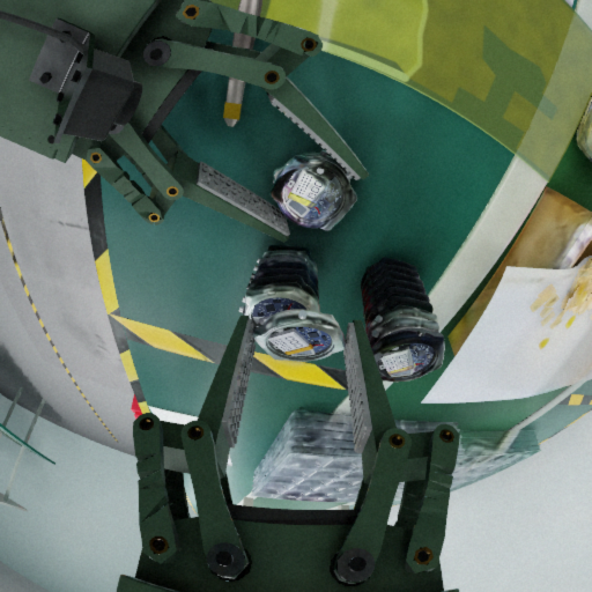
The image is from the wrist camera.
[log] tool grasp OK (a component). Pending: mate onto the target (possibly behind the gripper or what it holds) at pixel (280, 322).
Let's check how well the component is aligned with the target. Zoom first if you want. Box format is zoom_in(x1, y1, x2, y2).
zoom_in(210, 210, 440, 440)
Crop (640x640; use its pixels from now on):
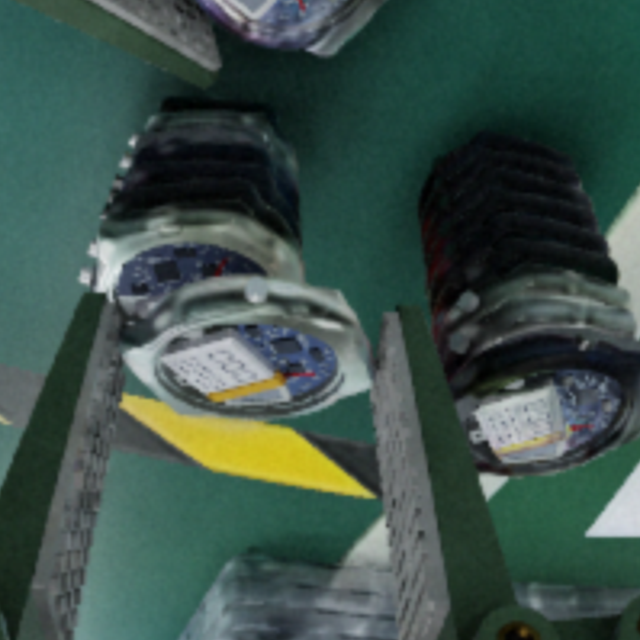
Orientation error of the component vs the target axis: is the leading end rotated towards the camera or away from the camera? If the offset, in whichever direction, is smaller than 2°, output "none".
towards
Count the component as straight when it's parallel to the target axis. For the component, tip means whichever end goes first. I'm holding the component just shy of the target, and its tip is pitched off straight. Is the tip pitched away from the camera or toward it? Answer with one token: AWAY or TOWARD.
TOWARD
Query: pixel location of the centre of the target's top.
[194, 310]
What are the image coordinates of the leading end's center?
[250, 334]
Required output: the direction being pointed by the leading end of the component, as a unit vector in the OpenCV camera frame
[0.04, -0.78, 0.62]
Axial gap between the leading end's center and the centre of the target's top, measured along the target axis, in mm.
5.5 mm
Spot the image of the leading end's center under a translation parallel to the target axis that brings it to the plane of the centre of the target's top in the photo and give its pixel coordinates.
[252, 314]
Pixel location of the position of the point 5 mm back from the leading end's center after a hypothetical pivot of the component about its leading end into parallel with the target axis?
[249, 352]
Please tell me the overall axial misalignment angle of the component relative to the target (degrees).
9
